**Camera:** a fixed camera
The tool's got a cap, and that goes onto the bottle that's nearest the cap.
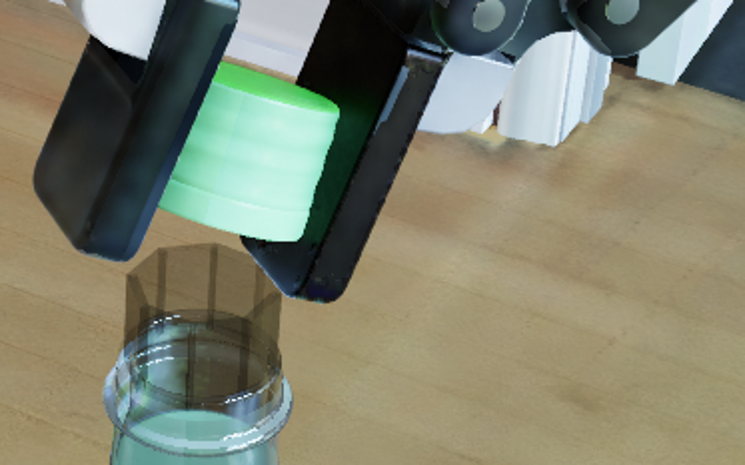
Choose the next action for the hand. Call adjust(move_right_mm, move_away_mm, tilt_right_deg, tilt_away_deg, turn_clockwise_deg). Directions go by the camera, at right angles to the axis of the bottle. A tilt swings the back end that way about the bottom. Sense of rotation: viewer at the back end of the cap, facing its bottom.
adjust(0.3, 0.2, -14, -23, 0)
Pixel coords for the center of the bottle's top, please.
[204, 284]
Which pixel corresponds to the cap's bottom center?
[205, 208]
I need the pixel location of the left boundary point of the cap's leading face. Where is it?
[110, 178]
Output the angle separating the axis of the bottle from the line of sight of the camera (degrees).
56°
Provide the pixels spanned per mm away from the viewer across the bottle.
4.2
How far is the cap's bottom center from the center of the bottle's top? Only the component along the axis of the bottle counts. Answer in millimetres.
12 mm
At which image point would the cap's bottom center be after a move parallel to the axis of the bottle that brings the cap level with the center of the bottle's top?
[201, 284]
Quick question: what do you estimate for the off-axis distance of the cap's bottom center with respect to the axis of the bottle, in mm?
0 mm
